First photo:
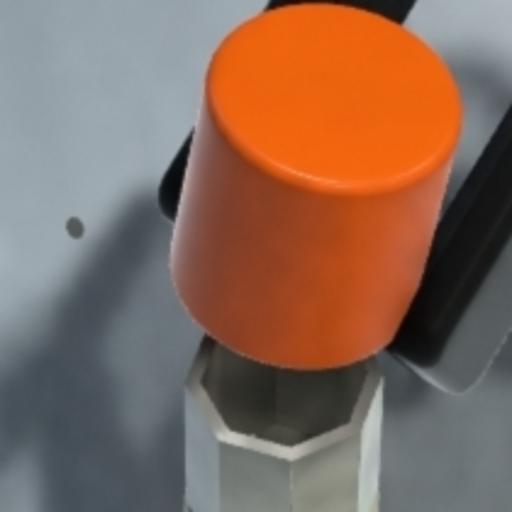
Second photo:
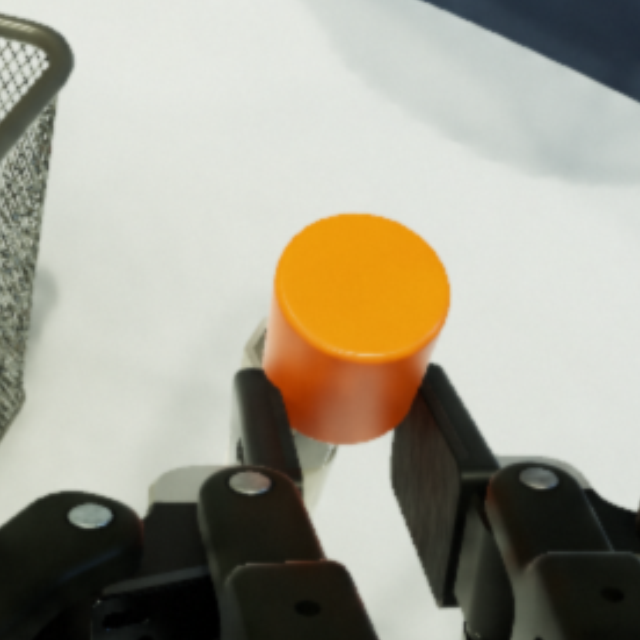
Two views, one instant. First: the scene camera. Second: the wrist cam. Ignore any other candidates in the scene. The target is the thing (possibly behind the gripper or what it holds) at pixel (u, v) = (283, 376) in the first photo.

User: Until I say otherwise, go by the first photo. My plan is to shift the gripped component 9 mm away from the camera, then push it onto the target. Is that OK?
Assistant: No. That move goes the wrong way. Swing the gripped component's upper end 8° left and 7° toward the camera, pivoting on its bottom. Shift the gripped component 9 mm toward the camera. Then guide it straight on.
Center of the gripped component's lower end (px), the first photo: (292, 278)
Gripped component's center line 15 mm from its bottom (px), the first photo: (316, 175)
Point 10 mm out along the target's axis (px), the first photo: (284, 318)
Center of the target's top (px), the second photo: (303, 353)
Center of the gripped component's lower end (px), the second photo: (339, 376)
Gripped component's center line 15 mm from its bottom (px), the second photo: (352, 326)
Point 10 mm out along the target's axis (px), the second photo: (312, 311)
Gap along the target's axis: 4 mm
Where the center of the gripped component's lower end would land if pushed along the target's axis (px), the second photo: (335, 391)
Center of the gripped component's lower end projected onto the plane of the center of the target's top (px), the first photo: (291, 300)
